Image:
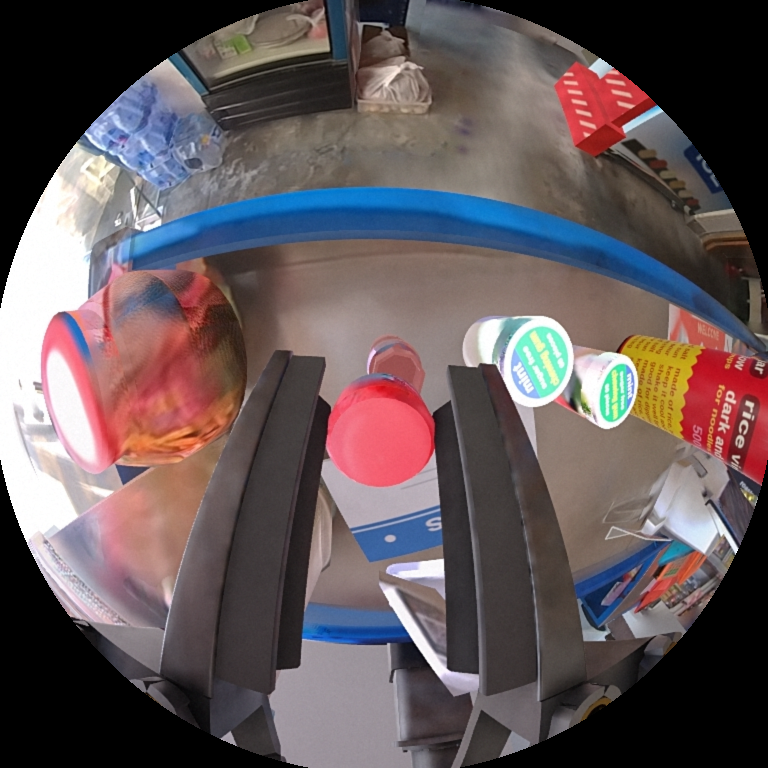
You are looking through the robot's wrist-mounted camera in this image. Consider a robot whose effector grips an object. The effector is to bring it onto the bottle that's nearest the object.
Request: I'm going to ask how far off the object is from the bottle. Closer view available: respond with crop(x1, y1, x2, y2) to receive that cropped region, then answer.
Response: crop(270, 330, 450, 510)
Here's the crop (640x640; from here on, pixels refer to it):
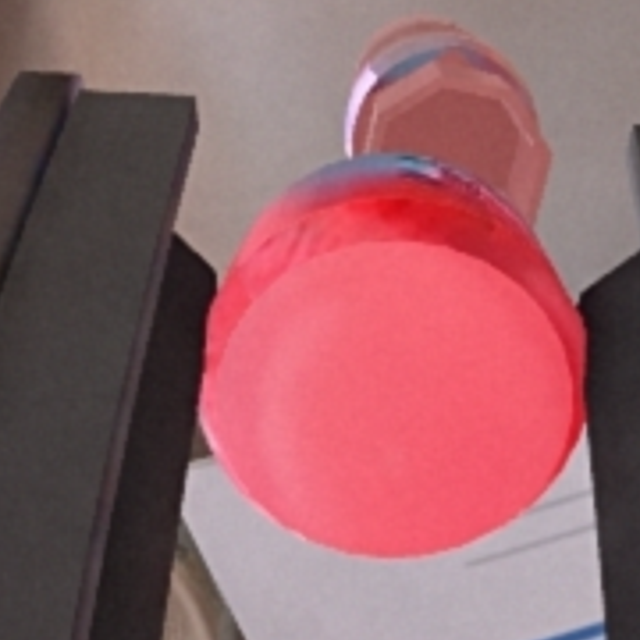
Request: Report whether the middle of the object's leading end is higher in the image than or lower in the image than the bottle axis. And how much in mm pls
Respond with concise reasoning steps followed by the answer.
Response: Leading end at [391, 312], bottle at [457, 171]
Gap along the axis ≈ 34.1 mm
Pushed straight on, it lands at [386, 214]
Its miss has a component of 42.4 px toward the bottom of the picture
Scale that way ≈ 8.0 px/mm
Offset = 42.4 / 8.0 = 5.3 mm
So: Lower, 5.3 mm
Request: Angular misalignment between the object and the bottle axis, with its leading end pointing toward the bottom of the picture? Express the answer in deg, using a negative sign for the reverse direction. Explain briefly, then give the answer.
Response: Leading end at [391, 312]
20 mm back along its center line: [394, 416]
If it were straight, that would be at [396, 415]
The difference has a component of 1.6 px toward the bottom of the picture
At about 12.91 px/mm, that's 1.6 / 12.91 = 0.1 mm
Its back end leans asin(0.1 / 20) = 0° that way
So: 0
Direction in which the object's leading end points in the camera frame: [-0.02, -0.24, 0.97]
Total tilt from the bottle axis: 0°
